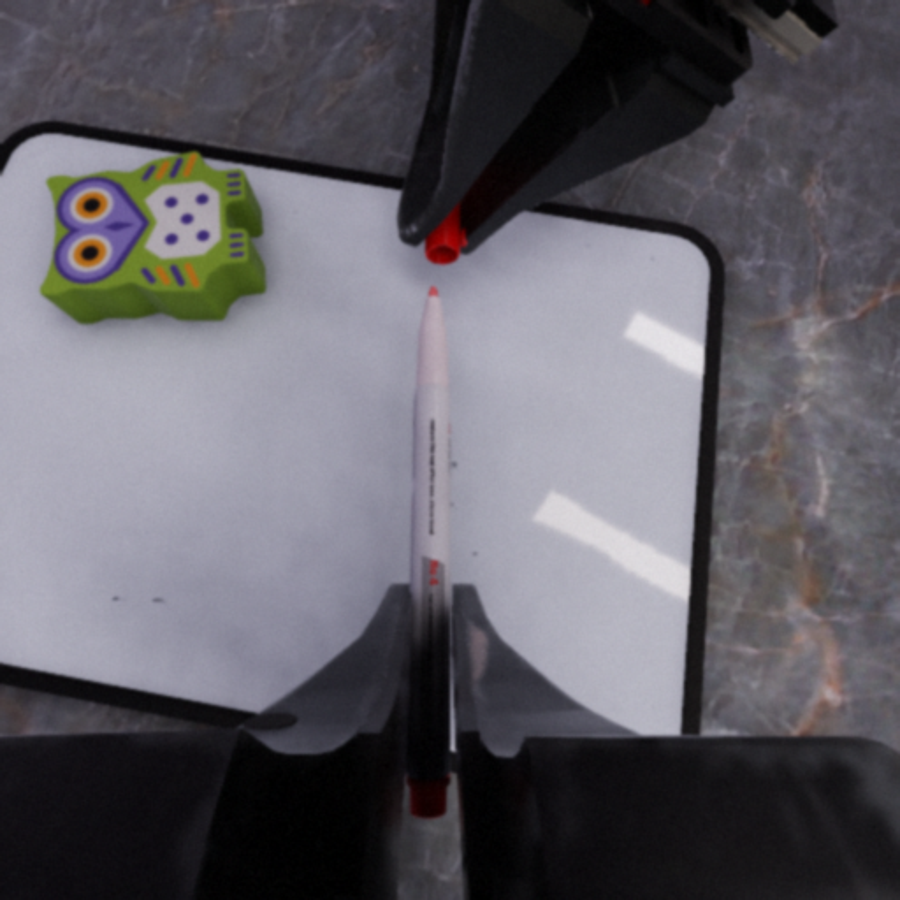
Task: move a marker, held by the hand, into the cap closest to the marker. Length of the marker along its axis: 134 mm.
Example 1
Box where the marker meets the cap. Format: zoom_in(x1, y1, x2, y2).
zoom_in(330, 160, 550, 380)
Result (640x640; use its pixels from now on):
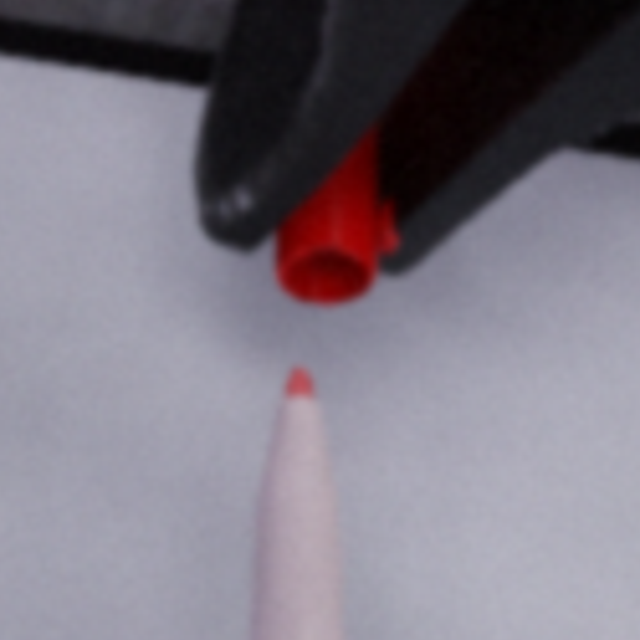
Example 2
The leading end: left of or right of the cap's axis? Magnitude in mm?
3 mm left
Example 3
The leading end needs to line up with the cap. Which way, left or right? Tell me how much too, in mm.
3 mm right
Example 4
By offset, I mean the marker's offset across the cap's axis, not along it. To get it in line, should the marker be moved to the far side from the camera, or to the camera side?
To the far side from the camera, 4 mm.
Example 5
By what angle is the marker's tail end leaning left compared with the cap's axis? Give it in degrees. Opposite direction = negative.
0
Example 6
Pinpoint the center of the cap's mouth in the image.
(326, 276)
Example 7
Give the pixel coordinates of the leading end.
(299, 370)
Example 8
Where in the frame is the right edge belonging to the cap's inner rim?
(368, 277)
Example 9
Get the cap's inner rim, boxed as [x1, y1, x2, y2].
[283, 251, 368, 301]
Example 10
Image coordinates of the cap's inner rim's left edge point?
(283, 276)
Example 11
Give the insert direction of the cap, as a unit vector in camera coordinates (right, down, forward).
[-0.01, -0.97, 0.25]
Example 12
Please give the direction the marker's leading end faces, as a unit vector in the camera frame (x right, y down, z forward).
[0.00, -0.96, 0.29]
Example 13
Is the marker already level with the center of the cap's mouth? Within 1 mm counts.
no
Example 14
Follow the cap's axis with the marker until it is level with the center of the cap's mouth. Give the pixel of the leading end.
(299, 255)
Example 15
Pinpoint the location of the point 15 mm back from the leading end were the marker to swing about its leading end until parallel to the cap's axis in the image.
(299, 507)
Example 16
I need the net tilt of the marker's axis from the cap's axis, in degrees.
3
